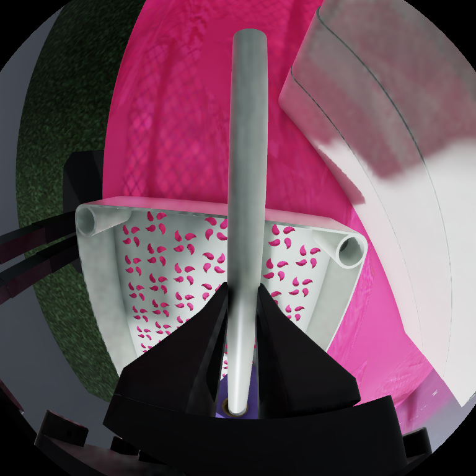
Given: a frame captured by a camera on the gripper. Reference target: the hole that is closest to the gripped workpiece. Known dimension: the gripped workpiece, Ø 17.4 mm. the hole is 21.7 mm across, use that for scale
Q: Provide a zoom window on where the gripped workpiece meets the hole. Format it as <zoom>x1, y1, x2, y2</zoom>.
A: <zoom>170, 350, 270, 450</zoom>
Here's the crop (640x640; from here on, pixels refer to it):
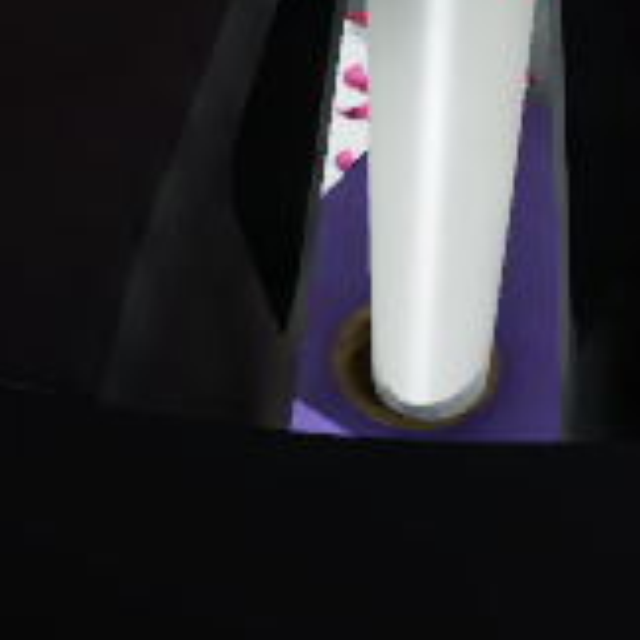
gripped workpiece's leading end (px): (430, 373)
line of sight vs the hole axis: 25°
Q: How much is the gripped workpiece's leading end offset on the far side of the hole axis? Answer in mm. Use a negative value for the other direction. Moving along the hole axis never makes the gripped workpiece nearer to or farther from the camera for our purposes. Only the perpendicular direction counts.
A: -2.6
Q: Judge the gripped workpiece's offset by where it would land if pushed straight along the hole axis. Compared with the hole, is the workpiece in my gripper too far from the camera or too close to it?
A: It's too close to the camera.
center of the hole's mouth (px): (416, 360)
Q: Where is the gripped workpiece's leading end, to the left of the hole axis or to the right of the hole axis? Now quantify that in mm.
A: right, 2.6 mm
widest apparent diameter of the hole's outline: 140 px
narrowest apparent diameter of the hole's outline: 112 px
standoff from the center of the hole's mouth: 1.3 mm
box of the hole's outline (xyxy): [346, 304, 485, 418]
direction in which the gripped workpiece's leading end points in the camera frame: [-0.02, 0.96, 0.28]
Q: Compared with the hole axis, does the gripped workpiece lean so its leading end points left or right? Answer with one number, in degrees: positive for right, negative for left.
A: 5
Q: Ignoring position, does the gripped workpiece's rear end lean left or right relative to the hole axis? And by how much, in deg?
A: left, 5°
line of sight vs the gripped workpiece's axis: 25°
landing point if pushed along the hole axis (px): (429, 376)
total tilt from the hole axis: 5°
